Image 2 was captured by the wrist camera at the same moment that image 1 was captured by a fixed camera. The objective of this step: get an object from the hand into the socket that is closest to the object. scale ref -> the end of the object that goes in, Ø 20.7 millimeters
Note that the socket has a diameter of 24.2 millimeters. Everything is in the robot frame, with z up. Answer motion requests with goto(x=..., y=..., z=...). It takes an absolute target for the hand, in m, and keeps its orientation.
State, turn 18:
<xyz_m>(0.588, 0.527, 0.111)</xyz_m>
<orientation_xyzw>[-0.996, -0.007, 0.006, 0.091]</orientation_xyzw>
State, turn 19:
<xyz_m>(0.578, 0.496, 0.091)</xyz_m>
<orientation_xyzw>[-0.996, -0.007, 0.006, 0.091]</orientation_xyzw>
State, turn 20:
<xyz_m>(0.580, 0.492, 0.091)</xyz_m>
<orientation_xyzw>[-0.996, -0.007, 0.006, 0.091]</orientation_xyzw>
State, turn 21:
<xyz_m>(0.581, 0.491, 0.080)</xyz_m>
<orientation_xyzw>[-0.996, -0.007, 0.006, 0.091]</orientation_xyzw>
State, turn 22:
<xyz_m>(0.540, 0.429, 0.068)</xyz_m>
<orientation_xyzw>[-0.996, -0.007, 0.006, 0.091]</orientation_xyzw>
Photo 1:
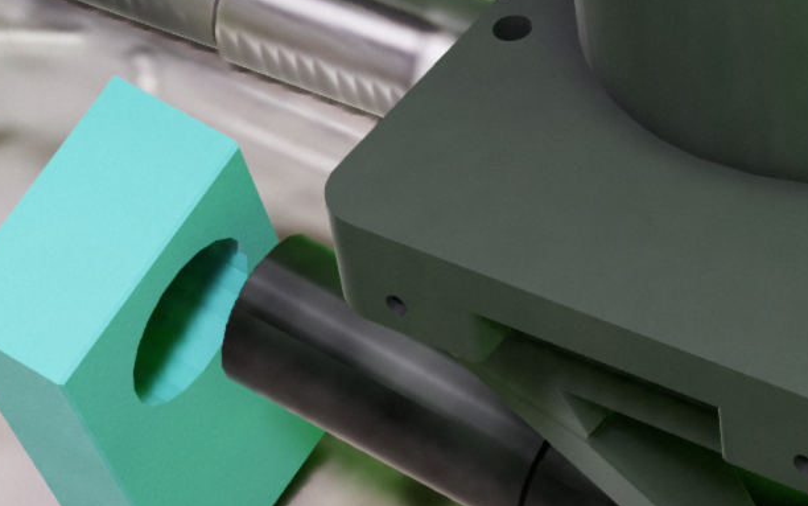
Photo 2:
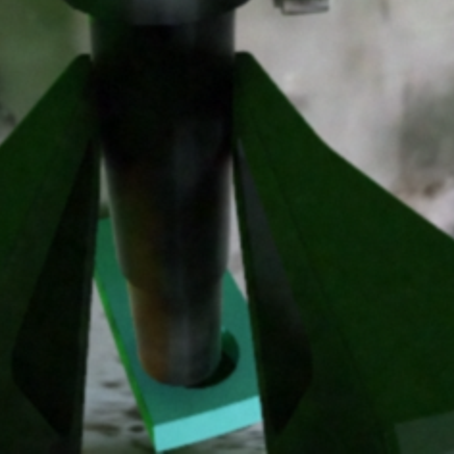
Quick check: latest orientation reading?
[-0.996, -0.007, 0.006, 0.091]
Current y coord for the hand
0.429
